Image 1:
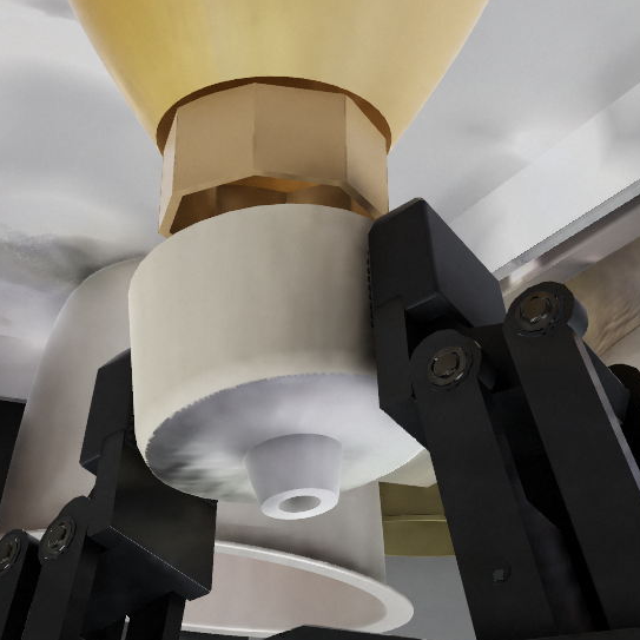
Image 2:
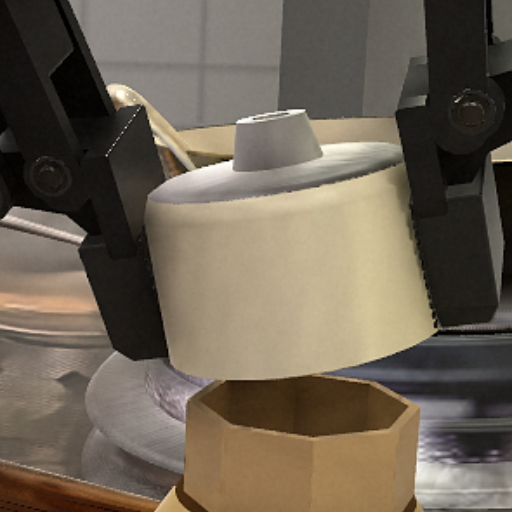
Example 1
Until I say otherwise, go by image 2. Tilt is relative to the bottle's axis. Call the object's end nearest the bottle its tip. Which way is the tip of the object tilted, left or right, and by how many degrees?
Right, 12 degrees
